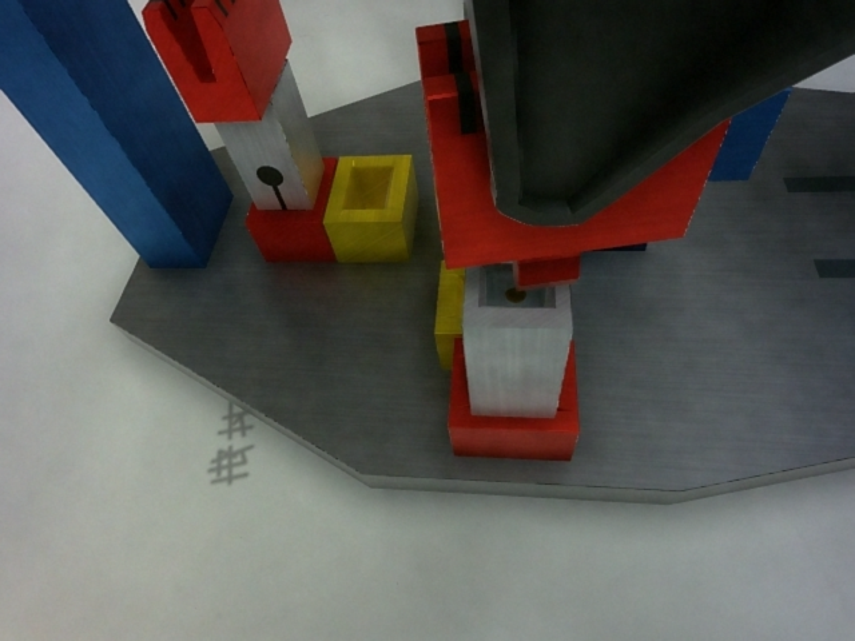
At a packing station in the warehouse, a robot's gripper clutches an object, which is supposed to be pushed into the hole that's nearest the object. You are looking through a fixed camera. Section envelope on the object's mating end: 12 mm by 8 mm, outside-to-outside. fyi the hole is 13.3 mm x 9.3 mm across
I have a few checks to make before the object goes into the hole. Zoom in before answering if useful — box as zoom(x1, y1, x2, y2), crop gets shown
zoom(420, 130, 650, 360)
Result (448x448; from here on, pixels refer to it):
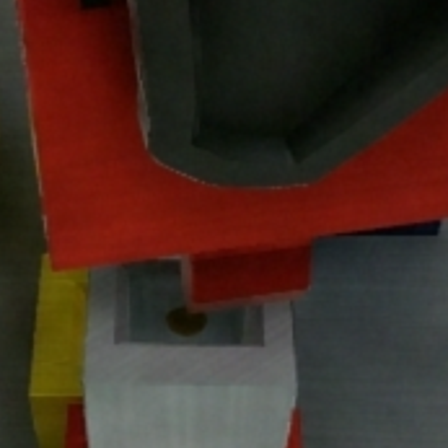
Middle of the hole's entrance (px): (188, 301)
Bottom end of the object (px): (240, 292)
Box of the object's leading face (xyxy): [180, 265, 302, 319]
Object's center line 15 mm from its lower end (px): (251, 195)
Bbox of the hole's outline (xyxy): [119, 263, 258, 342]
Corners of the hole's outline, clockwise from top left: (122, 263), (255, 263), (258, 342), (119, 340)
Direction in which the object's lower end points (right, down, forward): [0.10, 0.56, 0.82]
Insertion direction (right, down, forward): [0.11, 0.55, 0.83]
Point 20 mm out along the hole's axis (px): (193, 171)
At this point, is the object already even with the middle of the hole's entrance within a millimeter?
Yes
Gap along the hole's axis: 0.6 mm
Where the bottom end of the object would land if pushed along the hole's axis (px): (240, 295)
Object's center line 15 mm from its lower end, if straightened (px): (250, 196)
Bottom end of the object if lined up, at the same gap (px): (188, 298)
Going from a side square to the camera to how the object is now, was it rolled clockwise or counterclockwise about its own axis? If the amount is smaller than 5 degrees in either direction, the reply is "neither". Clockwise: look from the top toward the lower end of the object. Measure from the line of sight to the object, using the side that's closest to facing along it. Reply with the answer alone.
Counterclockwise
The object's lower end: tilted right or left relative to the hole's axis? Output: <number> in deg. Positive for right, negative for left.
0
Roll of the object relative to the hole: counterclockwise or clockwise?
Counterclockwise
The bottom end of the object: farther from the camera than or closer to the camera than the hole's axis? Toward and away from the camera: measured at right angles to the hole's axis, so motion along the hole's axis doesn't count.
Farther
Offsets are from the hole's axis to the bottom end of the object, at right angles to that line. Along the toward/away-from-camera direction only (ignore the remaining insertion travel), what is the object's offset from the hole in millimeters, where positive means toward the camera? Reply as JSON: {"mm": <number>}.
{"mm": -1.2}
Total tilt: 1 degree
